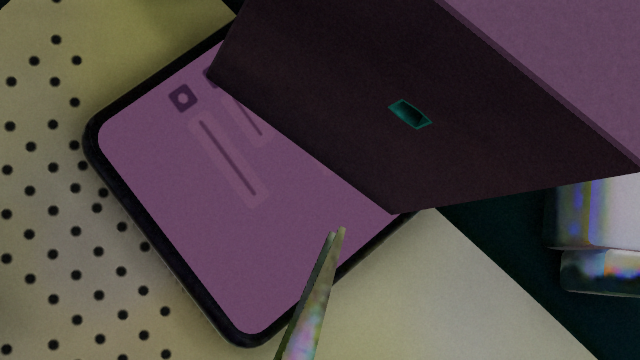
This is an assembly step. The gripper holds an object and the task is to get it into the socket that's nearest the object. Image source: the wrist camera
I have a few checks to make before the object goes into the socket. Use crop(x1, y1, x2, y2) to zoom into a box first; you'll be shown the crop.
crop(130, 20, 470, 360)
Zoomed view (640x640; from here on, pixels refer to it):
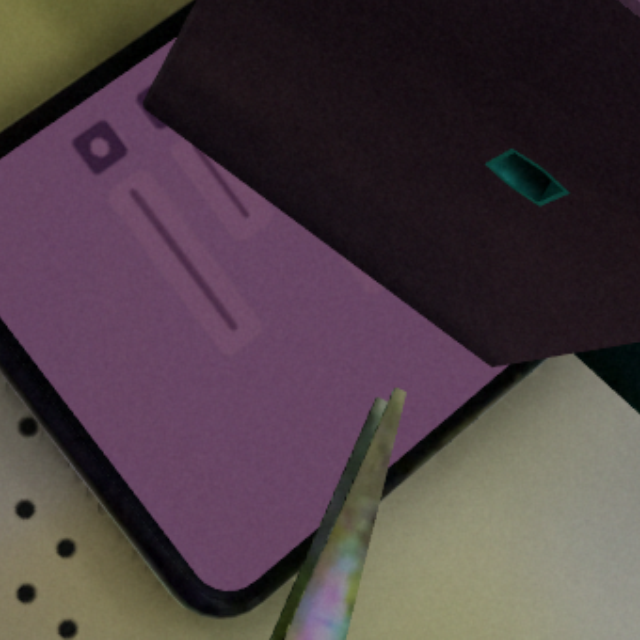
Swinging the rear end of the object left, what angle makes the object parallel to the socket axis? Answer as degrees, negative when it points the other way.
14
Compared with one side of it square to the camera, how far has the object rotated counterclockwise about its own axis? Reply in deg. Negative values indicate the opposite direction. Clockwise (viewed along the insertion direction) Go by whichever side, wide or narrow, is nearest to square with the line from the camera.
-17
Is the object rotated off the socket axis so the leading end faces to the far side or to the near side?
Far side
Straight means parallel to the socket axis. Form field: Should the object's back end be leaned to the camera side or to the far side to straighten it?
The back end should be leaned 6° to the far side.
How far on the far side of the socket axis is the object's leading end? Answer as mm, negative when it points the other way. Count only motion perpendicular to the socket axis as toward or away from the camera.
8
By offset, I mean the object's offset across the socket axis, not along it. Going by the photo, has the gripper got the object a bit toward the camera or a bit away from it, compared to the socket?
A bit away from the camera, 8 mm.
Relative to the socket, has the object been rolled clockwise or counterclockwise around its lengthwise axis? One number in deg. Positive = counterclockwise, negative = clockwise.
0
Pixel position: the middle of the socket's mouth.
(526,178)
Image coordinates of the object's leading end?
(391,394)
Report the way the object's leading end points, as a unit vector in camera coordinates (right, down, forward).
[0.32, -0.88, 0.35]
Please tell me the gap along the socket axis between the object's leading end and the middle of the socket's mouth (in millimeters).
25
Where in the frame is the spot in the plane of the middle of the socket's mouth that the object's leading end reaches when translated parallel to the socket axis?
(515,205)
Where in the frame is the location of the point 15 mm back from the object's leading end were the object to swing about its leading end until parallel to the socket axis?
(312,513)
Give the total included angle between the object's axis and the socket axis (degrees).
15
